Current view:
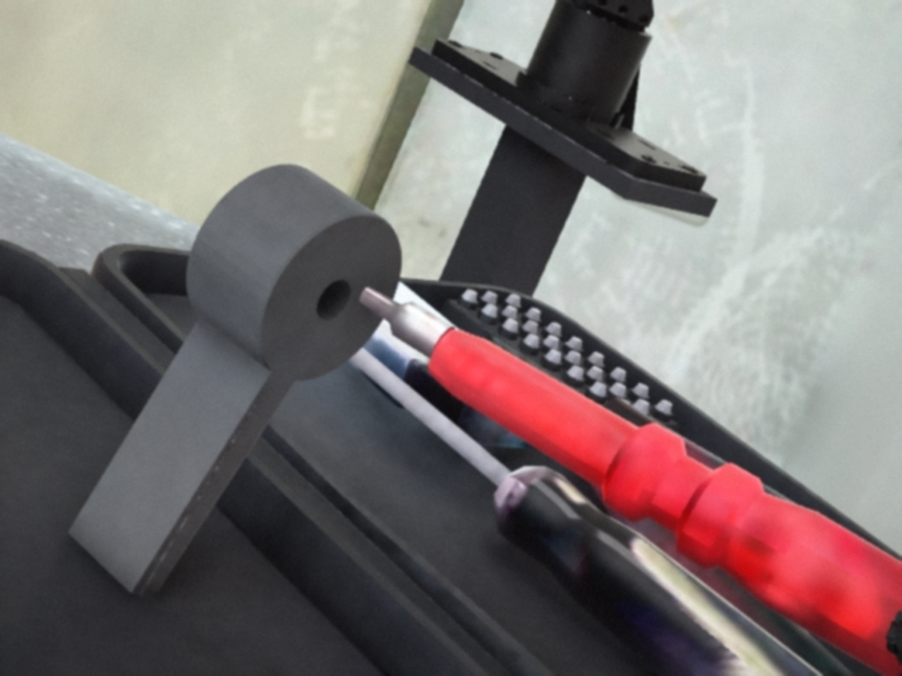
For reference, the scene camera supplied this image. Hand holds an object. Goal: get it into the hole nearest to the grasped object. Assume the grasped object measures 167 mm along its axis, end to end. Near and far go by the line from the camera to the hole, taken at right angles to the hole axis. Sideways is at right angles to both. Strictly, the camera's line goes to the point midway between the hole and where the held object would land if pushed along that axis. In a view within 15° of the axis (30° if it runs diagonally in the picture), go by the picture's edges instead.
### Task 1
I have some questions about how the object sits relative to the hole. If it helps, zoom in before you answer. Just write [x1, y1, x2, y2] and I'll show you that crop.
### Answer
[270, 200, 480, 410]
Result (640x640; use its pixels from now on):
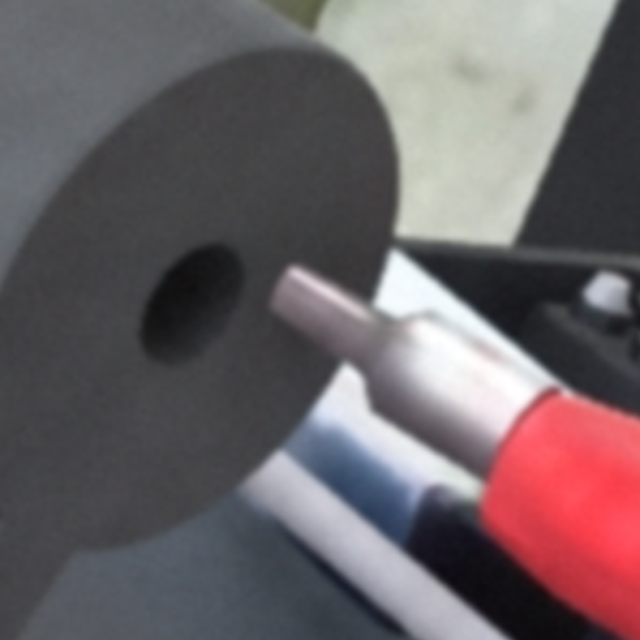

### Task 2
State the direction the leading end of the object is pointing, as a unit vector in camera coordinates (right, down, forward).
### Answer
[-0.80, -0.48, 0.36]

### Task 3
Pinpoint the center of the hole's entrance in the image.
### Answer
[192, 304]

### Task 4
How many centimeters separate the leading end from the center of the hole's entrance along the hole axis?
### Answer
0.4 cm

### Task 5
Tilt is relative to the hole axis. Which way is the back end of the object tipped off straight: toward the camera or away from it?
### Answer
The back end is tipped away from the camera.

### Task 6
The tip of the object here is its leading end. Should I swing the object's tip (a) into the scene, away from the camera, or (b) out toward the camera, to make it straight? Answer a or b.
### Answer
a

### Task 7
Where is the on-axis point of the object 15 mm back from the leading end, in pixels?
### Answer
[505, 418]

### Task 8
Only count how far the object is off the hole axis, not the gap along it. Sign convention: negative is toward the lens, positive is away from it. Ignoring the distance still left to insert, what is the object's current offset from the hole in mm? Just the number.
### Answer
1

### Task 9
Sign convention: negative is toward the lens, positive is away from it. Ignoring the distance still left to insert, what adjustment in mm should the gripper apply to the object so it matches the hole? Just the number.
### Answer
-1

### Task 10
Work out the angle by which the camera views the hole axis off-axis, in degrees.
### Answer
54

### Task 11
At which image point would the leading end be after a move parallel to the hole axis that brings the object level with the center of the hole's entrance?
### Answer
[243, 258]

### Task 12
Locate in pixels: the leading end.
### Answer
[286, 288]

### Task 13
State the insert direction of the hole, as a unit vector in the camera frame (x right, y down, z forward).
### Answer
[-0.70, -0.48, 0.52]

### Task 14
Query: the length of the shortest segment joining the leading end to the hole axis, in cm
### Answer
0.4
